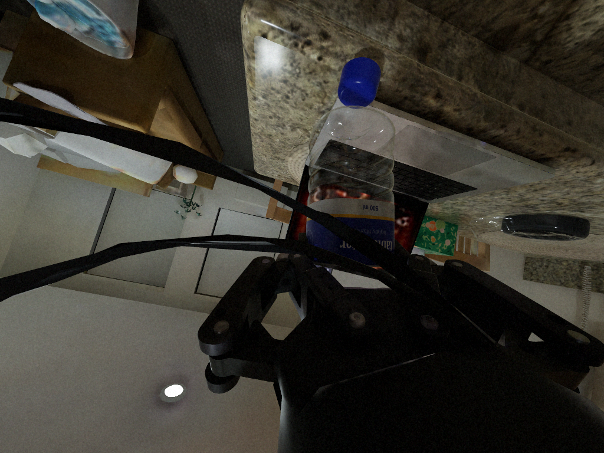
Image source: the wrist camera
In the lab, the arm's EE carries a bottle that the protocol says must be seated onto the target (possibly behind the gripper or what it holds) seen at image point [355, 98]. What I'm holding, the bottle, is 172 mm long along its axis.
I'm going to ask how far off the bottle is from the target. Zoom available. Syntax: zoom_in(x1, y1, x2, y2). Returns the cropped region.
zoom_in(260, 50, 460, 250)
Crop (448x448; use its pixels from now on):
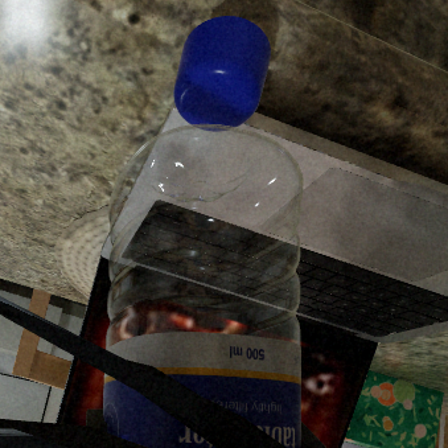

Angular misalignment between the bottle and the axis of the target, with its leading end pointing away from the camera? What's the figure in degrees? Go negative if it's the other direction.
-2

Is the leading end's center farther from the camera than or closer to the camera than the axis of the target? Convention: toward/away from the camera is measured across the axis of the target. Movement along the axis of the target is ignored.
farther

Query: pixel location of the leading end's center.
(199, 169)

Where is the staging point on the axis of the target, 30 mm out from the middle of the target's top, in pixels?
(194, 184)

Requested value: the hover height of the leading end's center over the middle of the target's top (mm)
22.2

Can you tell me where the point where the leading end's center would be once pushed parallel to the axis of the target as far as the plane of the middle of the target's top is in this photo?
(213, 113)
